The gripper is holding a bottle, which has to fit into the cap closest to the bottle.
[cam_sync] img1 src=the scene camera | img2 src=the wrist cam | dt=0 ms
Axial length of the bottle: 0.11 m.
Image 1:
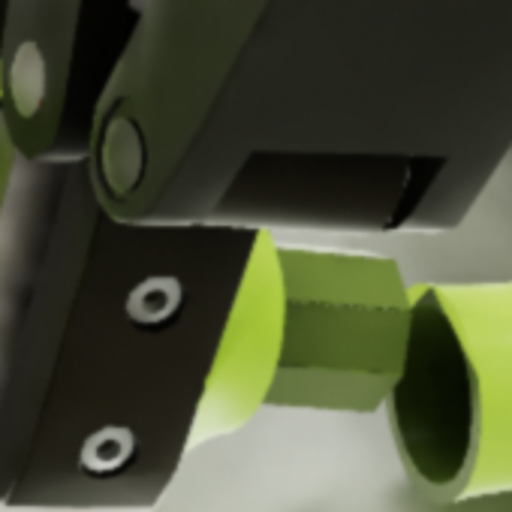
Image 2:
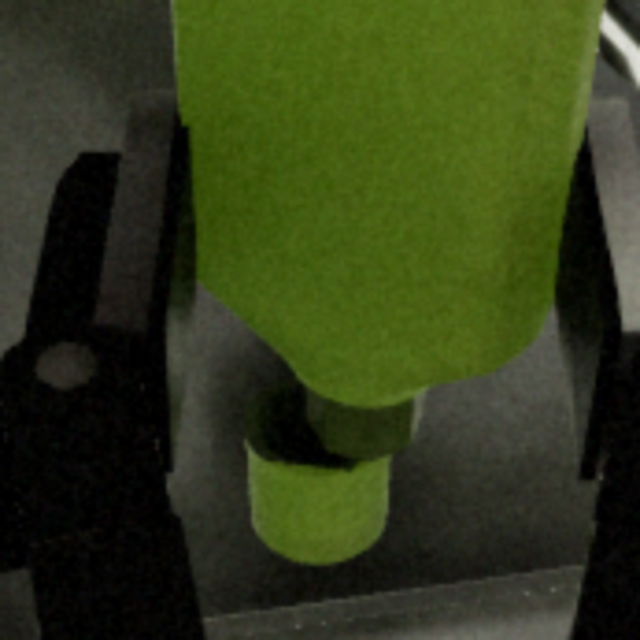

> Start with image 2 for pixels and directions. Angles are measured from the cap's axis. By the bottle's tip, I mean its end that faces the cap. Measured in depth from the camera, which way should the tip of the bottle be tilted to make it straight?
Toward the camera
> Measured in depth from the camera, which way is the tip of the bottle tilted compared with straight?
Away from the camera
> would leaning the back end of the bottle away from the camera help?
yes
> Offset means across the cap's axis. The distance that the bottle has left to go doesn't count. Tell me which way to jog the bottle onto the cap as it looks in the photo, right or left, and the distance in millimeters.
Left, 5.7 millimeters
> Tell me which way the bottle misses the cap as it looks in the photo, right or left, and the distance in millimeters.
Right, 5.7 millimeters
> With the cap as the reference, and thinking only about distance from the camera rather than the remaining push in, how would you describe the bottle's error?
Closer to the camera than the target
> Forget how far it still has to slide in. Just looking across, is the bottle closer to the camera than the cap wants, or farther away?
closer
